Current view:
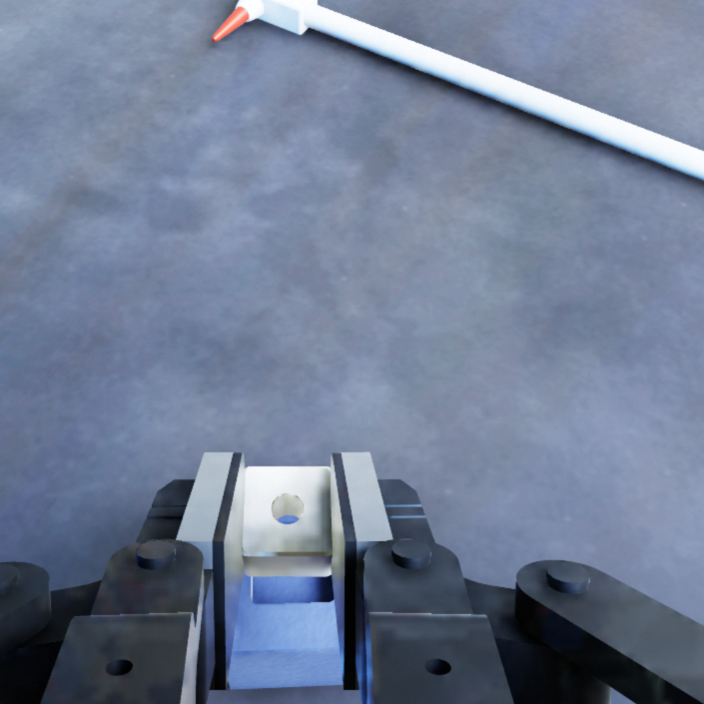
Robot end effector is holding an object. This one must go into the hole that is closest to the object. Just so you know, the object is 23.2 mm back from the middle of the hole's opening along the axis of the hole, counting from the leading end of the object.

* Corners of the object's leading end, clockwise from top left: [246, 491], [332, 491], [333, 577], [242, 577]
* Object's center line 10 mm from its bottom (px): [287, 512]
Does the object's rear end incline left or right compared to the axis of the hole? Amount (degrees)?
0°
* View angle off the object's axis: 20°
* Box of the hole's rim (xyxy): [251, 520, 335, 604]
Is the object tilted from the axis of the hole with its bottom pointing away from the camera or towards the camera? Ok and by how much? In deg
Away, 1°
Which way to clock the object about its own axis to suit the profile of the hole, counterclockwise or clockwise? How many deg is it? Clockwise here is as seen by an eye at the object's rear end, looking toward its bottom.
Counterclockwise, 2°
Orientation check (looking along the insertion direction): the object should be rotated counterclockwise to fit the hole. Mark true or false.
True
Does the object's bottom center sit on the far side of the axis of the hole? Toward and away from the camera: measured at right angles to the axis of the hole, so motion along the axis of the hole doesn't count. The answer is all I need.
No
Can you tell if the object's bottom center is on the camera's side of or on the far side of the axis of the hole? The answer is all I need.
Camera's side
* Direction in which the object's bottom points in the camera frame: [0.00, 0.60, 0.80]
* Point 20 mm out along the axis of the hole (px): [291, 524]
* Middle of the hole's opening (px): [292, 561]
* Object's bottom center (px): [288, 533]
